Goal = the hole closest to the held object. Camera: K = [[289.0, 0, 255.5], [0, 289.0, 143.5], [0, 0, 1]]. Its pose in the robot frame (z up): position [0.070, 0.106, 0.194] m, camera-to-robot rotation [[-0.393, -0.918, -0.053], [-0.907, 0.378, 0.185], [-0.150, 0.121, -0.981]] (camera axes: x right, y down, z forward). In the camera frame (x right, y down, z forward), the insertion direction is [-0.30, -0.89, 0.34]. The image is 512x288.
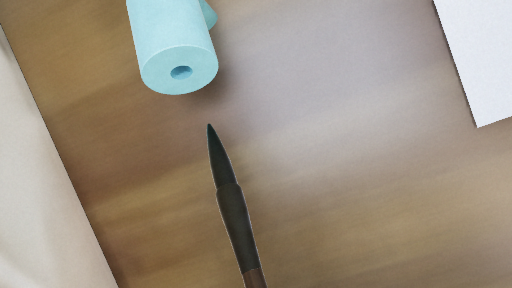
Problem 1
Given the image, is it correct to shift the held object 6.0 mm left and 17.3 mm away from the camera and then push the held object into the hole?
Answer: No. That move goes the wrong way. Swing the held object's back end 13.1° away from the camera, pivoting on its leading end. Move the held object 6.0 mm left and 17.3 mm toward the camera. Then push it straight in.
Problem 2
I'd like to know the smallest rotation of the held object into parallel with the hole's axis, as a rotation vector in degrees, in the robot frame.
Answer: [-2, -12, -4]
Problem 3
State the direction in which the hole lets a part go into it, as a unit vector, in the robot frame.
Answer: [0.92, 0.00, -0.40]
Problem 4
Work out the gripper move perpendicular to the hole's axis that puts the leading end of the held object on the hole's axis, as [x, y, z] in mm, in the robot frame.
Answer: [7.3, -0.6, 16.8]
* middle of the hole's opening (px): [181, 72]
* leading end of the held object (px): [208, 123]
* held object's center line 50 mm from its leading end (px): [235, 214]
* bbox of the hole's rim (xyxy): [170, 65, 192, 79]
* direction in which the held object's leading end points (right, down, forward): [-0.31, -0.78, 0.54]
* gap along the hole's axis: 20.8 mm
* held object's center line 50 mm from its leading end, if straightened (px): [236, 221]
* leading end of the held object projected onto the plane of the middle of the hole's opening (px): [199, 89]
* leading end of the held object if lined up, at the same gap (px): [191, 110]
